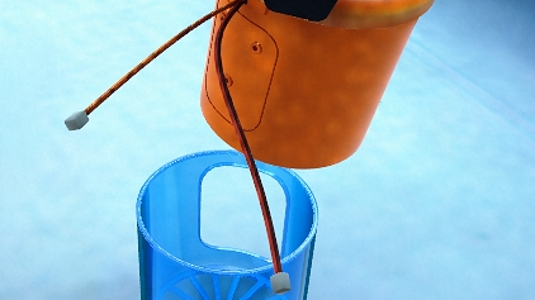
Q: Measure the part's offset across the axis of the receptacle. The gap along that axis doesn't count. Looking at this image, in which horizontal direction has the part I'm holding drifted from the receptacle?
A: To the right.
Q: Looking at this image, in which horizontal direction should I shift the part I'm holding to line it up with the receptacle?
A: To the left.
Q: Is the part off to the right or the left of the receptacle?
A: It's off to the right.
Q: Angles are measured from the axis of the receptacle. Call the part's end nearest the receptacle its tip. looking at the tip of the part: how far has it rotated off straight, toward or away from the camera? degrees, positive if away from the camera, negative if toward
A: +2°
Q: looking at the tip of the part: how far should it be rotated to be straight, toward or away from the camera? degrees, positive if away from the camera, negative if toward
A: -2°
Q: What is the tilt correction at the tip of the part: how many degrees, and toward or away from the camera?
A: 2° toward the camera
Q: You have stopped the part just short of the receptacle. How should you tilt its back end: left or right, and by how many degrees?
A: Left, 9°
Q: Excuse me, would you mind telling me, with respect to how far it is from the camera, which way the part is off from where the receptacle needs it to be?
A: Too far from the camera
